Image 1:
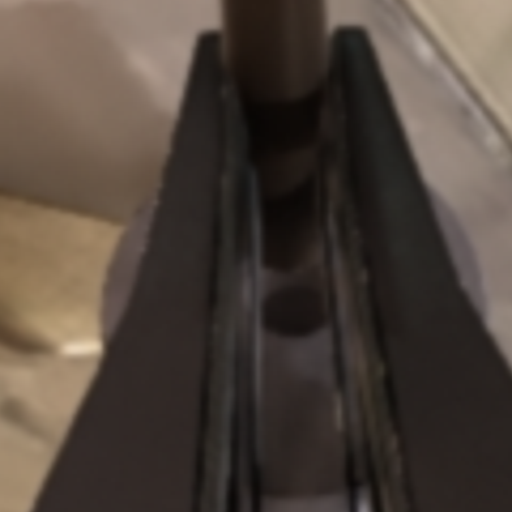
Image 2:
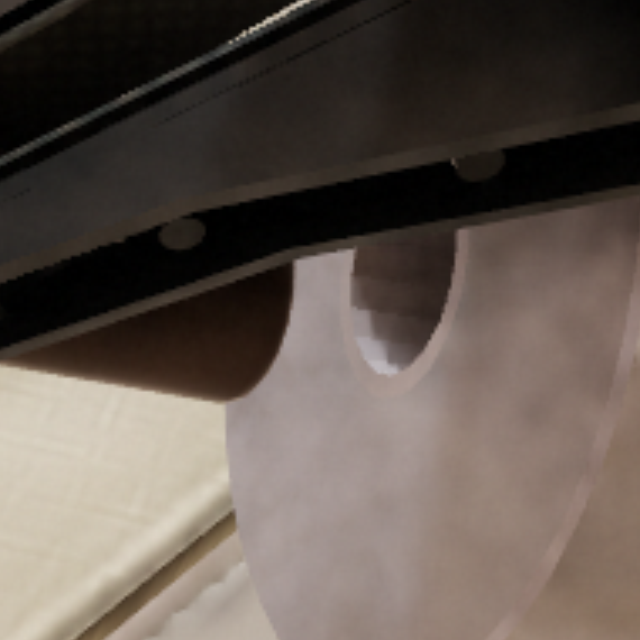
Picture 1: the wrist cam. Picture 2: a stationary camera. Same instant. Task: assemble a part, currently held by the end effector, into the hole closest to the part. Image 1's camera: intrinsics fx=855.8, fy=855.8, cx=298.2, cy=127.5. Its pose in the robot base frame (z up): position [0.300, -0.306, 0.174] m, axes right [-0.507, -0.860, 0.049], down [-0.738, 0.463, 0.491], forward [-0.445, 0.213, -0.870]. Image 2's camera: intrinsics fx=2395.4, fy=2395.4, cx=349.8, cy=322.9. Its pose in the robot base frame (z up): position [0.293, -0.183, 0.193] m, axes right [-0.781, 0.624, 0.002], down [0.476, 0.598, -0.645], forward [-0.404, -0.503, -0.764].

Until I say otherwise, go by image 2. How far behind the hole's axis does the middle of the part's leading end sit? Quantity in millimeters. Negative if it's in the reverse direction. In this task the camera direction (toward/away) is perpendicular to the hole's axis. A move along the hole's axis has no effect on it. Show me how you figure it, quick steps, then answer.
Image 2: leading end at [258, 302], hole at [401, 263]
Image 1: leading end at [286, 234], hole at [293, 291]
Let g be the gap along the axis, d the offset away from image 2's camera, and s the offset downward in image 2
s ≈ 4.2 mm
In image 2 it looks 9.1 mm out along the axis: 0.89 g + 0.45 d - 0.01 s = 9.1
In image 1 it looks -0.6 mm across the axis (right is positive): 0.71 d - 0.7 s = -0.6
Solving: g = 8.6 mm, d = 3.3 mm
Answer: 3.3
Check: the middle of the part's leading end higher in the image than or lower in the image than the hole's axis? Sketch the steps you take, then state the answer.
Leading end at [258, 302], hole at [401, 263]
Gap along the axis ≈ 8.5 mm
Pushed straight in, it lands at [370, 320]
Its miss has a component of 61.4 px toward the bottom of the picture
Scale that way ≈ 14.56 px/mm
Offset = 61.4 / 14.56 = 4.2 mm
Answer: lower
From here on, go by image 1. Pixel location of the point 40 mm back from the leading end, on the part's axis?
[276, 66]
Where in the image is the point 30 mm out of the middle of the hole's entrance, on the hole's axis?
[287, 189]
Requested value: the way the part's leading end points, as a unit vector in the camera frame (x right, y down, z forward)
[0.02, 0.58, 0.82]
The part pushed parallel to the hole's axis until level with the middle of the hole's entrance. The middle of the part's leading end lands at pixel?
[288, 260]
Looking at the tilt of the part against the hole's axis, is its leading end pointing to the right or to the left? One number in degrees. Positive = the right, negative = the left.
0
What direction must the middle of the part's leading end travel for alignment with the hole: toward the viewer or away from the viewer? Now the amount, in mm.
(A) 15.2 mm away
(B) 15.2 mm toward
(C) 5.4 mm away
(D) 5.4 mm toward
D
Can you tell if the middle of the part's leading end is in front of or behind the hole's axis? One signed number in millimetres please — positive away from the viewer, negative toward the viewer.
5.4
